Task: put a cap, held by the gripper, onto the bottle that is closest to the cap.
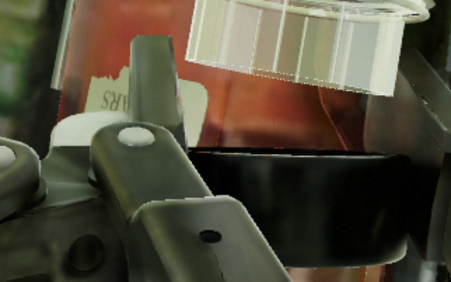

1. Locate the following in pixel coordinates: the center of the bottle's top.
(285, 77)

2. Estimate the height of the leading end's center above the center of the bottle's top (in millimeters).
12.0 mm

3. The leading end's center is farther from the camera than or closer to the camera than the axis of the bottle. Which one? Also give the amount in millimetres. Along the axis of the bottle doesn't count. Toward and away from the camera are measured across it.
Unclear from this view: somewhere between 5.0 mm closer and 26.0 mm farther. I'd look again from closer, or from another side.

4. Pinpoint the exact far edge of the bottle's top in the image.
(285, 80)

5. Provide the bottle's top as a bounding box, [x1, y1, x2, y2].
[185, 58, 390, 96]

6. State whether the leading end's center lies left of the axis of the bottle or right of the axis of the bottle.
Right

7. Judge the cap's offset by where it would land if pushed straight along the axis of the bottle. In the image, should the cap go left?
Yes

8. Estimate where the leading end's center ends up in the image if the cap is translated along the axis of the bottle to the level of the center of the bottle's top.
(295, 79)

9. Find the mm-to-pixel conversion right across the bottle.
6.0

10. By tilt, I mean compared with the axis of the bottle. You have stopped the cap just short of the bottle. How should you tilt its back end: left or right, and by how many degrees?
Left, 8.7°

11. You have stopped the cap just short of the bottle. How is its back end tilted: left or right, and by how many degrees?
Right, 8.7°

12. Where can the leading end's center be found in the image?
(283, 150)

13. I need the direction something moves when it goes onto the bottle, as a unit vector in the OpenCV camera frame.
[0.18, -0.98, 0.09]
